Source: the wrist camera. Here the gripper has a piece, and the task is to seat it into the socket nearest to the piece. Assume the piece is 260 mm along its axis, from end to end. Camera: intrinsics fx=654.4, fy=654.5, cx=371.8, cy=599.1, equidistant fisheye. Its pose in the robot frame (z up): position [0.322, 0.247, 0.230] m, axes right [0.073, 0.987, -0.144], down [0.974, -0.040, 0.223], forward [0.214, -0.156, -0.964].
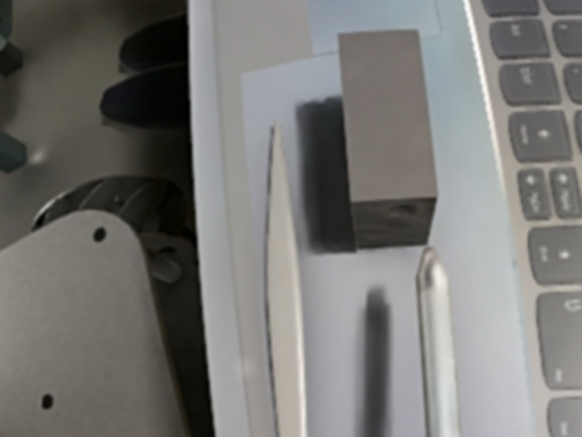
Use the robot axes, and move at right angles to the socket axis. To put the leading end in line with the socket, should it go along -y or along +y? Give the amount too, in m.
0.0058 m -y
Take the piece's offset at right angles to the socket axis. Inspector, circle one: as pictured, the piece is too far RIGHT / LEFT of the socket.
Right
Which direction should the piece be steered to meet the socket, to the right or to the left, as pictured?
It should be steered to the left.
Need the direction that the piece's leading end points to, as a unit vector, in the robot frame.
[-0.98, 0.00, -0.19]
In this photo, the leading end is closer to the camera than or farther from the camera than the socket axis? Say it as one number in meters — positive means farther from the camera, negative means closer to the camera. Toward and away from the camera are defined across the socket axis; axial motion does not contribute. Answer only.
-0.0052
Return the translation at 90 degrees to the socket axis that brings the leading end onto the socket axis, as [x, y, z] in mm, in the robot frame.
[0.0, -5.8, -4.9]
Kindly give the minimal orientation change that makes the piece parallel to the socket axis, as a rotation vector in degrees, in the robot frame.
[0, 11, 0]
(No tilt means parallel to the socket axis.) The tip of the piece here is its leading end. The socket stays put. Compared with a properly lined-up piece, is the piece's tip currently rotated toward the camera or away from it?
The tip is rotated 11° away from the camera.
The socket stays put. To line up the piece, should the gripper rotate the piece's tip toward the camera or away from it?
Rotate the tip 11° toward the camera.
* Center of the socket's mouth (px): (402, 210)
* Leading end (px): (429, 246)
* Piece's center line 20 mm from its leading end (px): (435, 320)
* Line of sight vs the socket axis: 69 degrees
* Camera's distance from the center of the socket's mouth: 17.1 cm
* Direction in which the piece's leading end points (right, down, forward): [-0.04, -1.00, -0.02]
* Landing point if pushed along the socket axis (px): (425, 201)
